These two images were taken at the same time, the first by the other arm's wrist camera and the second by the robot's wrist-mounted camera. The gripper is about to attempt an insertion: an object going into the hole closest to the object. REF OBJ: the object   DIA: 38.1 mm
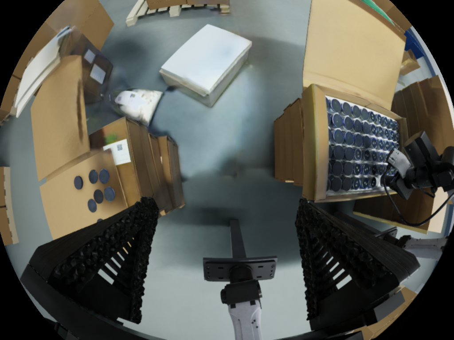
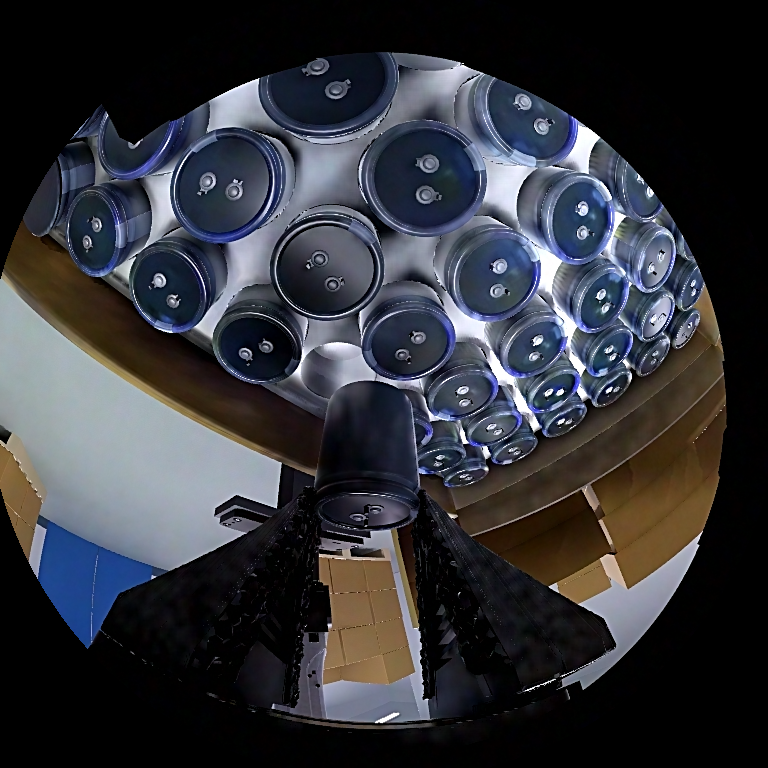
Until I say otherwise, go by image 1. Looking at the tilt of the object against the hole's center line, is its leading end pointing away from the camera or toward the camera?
Away

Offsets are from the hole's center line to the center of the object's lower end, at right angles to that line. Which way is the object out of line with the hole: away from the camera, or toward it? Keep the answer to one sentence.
It is out of line away from the camera.

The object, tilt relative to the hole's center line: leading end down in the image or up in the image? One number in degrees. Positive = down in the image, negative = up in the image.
-2

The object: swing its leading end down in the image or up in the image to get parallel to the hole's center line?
Down
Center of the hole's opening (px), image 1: x=376, y=181
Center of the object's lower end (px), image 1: x=383, y=179
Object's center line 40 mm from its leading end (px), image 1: x=390, y=181
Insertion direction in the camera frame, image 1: [-0.01, -0.07, 1.00]
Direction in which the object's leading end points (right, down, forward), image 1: [0.10, -0.09, 0.99]
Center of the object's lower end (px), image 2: x=369, y=410
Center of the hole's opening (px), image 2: x=338, y=373
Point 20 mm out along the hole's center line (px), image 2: x=337, y=403
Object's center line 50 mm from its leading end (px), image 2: x=366, y=515
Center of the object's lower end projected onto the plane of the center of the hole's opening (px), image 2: x=366, y=373
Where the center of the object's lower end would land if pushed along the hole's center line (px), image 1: x=378, y=178
